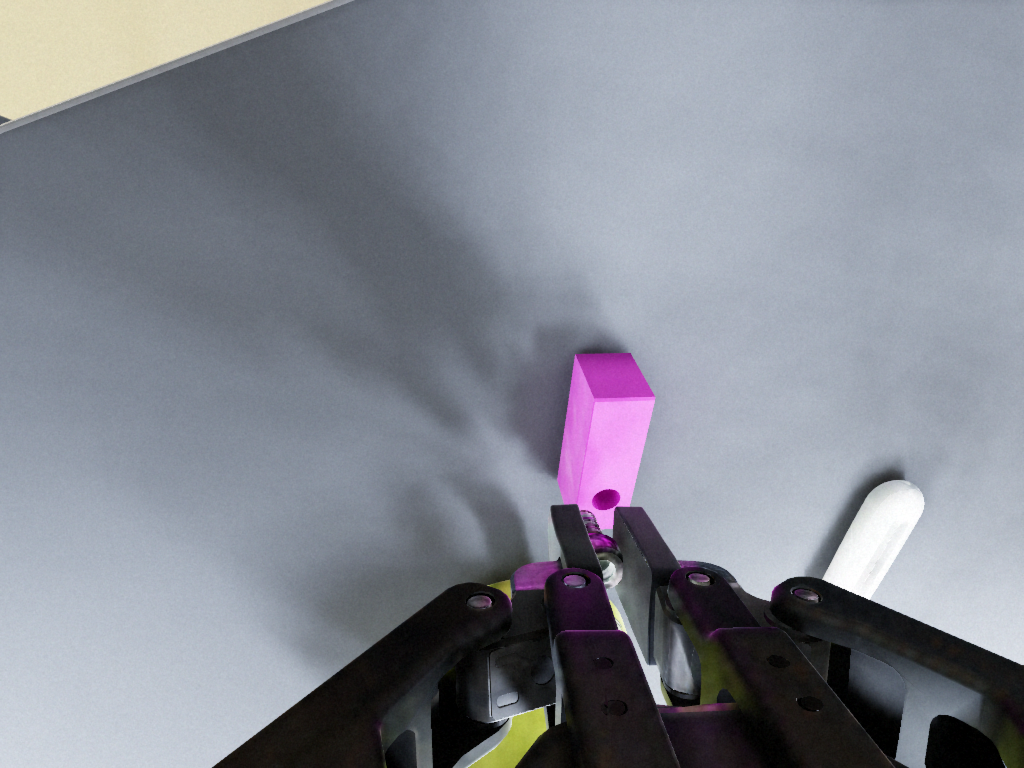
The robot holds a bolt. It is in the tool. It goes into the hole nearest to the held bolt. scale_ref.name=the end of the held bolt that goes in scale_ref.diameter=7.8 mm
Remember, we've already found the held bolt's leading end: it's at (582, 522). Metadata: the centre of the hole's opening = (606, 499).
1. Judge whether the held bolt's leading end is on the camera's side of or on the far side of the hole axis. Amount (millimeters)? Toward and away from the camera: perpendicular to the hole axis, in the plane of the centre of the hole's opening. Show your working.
Leading end at (582, 522), hole at (606, 499)
Gap along the axis ≈ 5.1 mm
Pushed straight in, it lands at (578, 509)
Its miss has a component of 0.4 px away from the camera
Scale that way ≈ 2.34 px/mm
Offset = 0.4 / 2.34 = 0.2 mm
=> Far side, 0.2 mm
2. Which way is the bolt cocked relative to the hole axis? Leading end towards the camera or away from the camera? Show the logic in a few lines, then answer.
If it were straight, the bolt would be seen about 49° from end-on
It's seen about 32° from end-on
Its tail end leans 49 - 32 = 17° towards the camera, so its leading end points away from the camera
=> Away
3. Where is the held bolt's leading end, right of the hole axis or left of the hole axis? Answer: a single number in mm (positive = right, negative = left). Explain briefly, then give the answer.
Leading end at (582, 522), hole at (606, 499)
Gap along the axis ≈ 5.1 mm
Pushed straight in, it lands at (578, 509)
Its miss has a component of 29.1 px left
Scale that way ≈ 3.42 px/mm
Offset = 29.1 / 3.42 = 8.5 mm
=> -8.5
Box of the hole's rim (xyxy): [591, 489, 620, 510]
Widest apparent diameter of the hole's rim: 30 px
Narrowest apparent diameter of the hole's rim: 20 px
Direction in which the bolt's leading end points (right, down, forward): [-0.09, -0.30, 0.95]
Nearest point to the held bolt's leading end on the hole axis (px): (610, 512)
